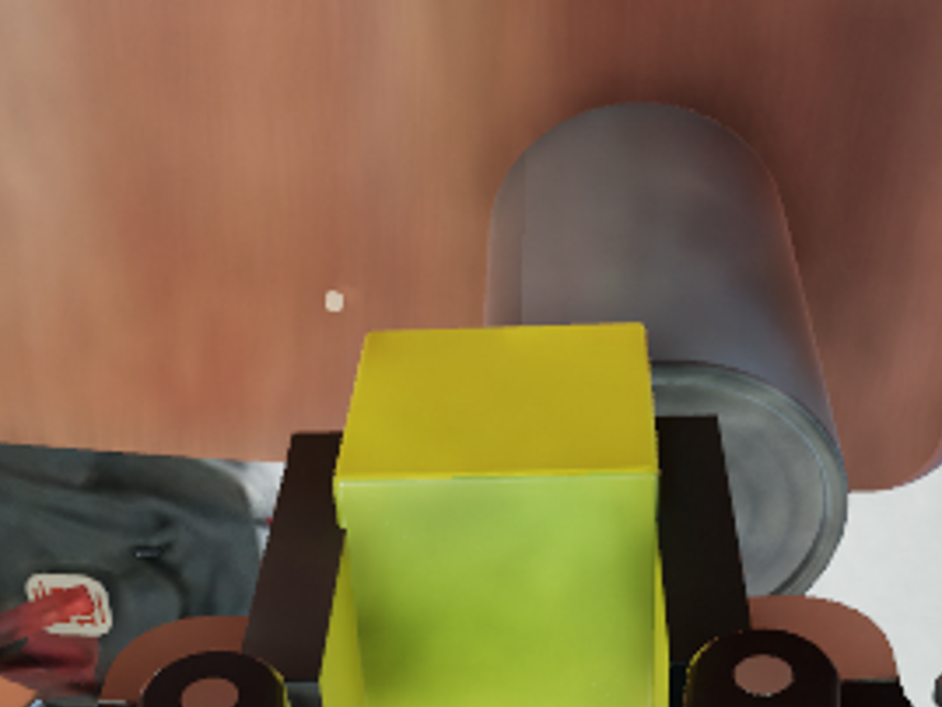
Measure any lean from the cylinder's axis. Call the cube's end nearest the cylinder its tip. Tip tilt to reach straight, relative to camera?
7° toward the camera.

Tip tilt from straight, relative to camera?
7° away from the camera.

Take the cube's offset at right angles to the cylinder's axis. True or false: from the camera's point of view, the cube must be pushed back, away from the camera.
True

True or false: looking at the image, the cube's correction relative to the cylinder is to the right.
True
